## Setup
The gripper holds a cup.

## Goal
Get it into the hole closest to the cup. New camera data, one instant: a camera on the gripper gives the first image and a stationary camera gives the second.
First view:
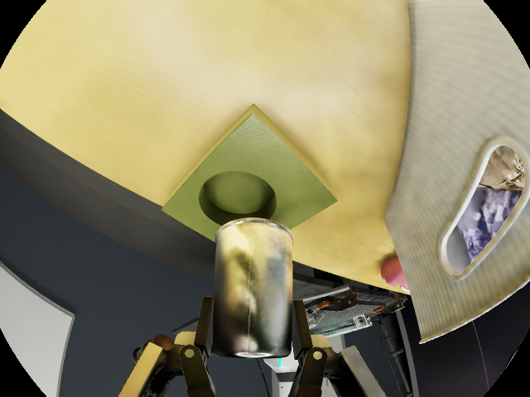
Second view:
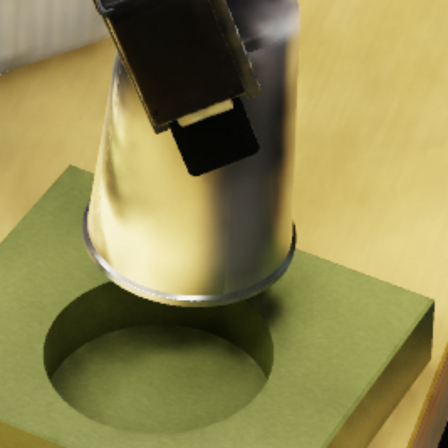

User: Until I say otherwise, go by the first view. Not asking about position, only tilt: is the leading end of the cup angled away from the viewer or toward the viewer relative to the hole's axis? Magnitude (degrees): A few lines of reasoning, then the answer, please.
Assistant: If it were straight, the cup would be seen about 54° from end-on
It's seen about 58° from end-on
Its tail end leans 58 - 54 = 4° away from the viewer, so its leading end points toward the viewer
Final answer: 4° toward
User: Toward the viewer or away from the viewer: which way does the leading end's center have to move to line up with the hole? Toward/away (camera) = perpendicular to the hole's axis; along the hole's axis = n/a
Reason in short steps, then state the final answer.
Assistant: The first view: leading end at (254, 242), hole at (237, 203)
The second view: leading end at (189, 234), hole at (158, 352)
Let g be the gap along the axis, d the offset away from the first view's camera, and s the offset to the right in the first view
s ≈ 16.8 mm
In the first view it looks 29.9 mm out along the axis: 0.69 g + 0.72 d - 0.05 s = 29.9
In the second view it looks 9.4 mm across the axis (right is positive): 0.98 d - 0.18 s = 9.4
Solving: g = 31.3 mm, d = 12.7 mm
Final answer: Toward
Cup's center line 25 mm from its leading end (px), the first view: (253, 269)
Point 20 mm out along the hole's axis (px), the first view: (235, 220)
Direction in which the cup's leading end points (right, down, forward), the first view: [-0.01, -0.72, 0.70]
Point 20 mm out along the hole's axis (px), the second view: (158, 304)
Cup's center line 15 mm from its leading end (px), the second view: (193, 196)
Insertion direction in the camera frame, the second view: [-0.02, 0.76, 0.65]
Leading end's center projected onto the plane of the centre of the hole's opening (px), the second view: (189, 309)
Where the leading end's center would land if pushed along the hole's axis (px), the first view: (254, 214)
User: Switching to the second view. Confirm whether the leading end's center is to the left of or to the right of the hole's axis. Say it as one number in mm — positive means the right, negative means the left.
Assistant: 9.3
